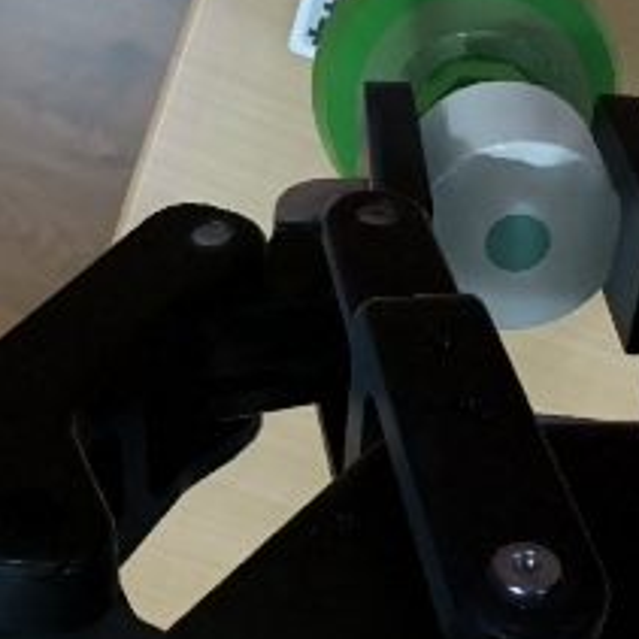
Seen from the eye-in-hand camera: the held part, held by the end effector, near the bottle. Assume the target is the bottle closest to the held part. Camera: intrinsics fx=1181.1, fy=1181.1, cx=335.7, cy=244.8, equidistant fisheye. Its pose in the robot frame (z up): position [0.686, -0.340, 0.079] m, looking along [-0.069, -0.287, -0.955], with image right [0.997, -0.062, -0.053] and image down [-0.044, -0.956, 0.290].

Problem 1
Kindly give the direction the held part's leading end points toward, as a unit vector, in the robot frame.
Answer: [-0.05, 0.26, -0.96]
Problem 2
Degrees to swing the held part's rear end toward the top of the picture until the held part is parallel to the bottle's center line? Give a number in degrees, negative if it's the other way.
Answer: 15
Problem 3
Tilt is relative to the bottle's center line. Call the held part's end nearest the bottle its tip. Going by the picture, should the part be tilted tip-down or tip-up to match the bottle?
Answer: tip-down
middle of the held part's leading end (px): [497, 170]
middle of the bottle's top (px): [487, 148]
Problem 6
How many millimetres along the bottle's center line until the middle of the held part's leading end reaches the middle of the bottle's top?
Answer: Unclear when looking along the axis: about 0 to 17 mm. A look from the side would settle it.
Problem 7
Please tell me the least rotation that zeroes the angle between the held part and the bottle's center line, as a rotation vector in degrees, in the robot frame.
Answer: [-15, -3, 0]
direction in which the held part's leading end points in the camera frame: [-0.02, -0.53, 0.85]
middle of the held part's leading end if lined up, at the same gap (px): [494, 167]
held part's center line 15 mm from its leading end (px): [511, 221]
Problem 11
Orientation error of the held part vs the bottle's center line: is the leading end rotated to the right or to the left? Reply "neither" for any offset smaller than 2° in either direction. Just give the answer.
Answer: left
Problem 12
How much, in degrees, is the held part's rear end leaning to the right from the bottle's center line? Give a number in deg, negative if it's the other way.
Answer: 4
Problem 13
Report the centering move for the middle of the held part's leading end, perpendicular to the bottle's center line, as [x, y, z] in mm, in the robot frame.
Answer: [-0.4, 0.4, 0.0]
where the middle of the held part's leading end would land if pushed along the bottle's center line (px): [490, 150]
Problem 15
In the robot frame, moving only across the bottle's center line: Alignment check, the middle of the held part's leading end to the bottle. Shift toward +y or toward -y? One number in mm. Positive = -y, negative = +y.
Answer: 0
